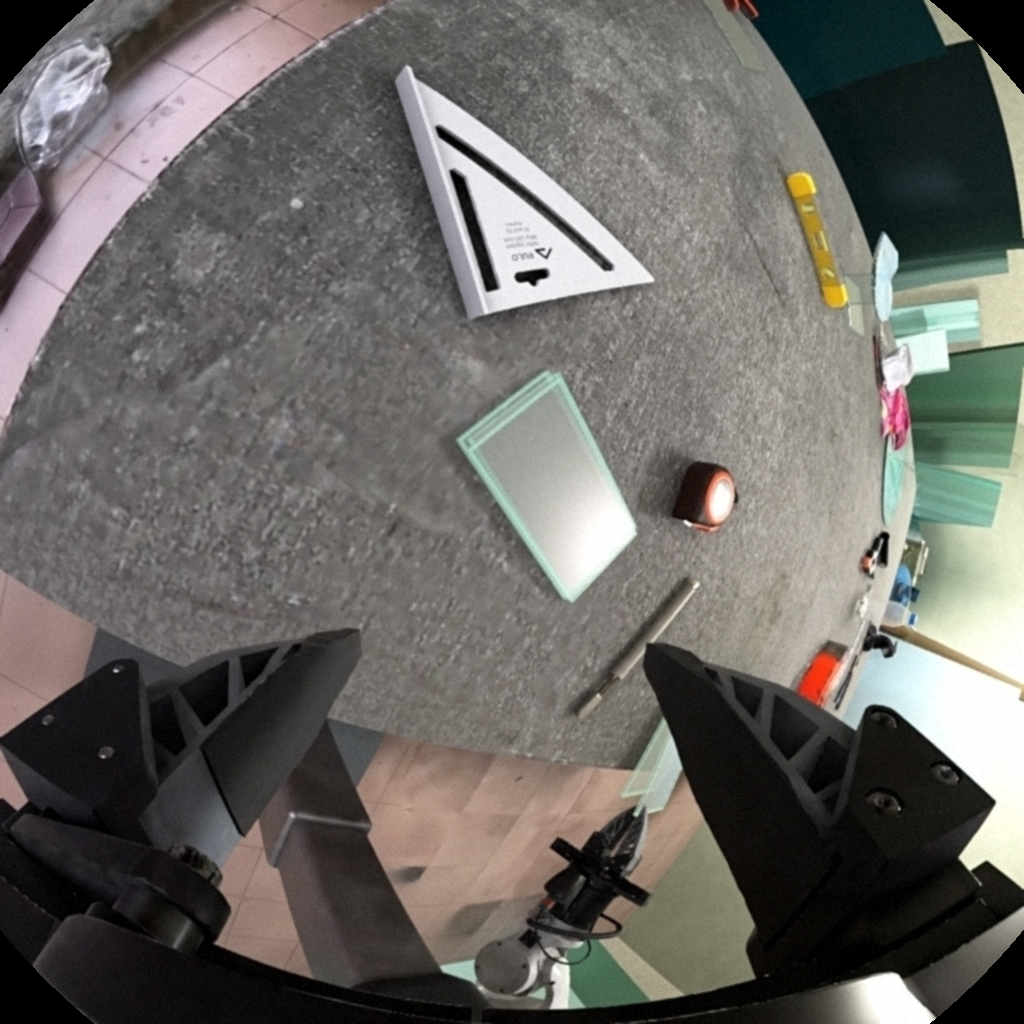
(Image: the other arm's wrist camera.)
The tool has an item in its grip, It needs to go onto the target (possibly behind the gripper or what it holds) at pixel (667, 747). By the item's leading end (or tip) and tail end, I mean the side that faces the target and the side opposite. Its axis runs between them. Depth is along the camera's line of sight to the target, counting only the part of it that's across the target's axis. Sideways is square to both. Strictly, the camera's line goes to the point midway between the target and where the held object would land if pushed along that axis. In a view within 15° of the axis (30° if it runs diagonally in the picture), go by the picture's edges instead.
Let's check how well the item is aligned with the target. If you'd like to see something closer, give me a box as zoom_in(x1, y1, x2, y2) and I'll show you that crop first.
zoom_in(550, 610, 780, 840)
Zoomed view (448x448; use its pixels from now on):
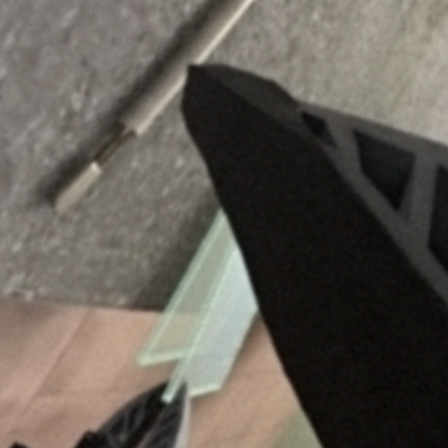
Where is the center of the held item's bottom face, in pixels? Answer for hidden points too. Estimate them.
[235, 291]
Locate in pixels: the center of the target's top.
[228, 267]
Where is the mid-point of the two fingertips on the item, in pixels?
[183, 385]
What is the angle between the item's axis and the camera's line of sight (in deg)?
71
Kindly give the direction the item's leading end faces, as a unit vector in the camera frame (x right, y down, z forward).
[-0.66, -0.10, 0.74]
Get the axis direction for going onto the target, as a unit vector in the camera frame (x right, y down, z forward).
[-0.53, -0.18, 0.83]
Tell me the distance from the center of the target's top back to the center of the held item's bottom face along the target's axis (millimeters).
17.6
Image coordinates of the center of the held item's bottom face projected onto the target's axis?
[247, 280]
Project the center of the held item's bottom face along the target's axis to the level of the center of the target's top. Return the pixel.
[216, 278]
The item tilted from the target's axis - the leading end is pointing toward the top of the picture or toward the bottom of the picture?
Down
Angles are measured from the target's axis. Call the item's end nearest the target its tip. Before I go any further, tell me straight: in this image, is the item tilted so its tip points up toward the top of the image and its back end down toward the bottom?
No
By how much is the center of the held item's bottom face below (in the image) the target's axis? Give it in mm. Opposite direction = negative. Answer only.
10.4
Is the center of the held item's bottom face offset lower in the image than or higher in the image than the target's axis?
Lower
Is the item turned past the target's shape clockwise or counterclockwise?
clockwise
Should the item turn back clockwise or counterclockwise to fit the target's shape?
counterclockwise
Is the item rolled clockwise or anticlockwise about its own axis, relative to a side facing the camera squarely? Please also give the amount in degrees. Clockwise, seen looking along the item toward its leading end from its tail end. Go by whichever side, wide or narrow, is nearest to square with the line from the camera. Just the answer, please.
11° anticlockwise
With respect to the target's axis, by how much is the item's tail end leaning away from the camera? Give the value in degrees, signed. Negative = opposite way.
4
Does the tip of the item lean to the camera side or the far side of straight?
It leans to the camera side, by 4°.
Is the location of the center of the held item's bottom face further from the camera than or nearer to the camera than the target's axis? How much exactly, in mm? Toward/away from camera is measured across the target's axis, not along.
Hard to tell from this view: probably between 13.0 mm nearer and 1.0 mm further. I'd look again from closer, or from another side.
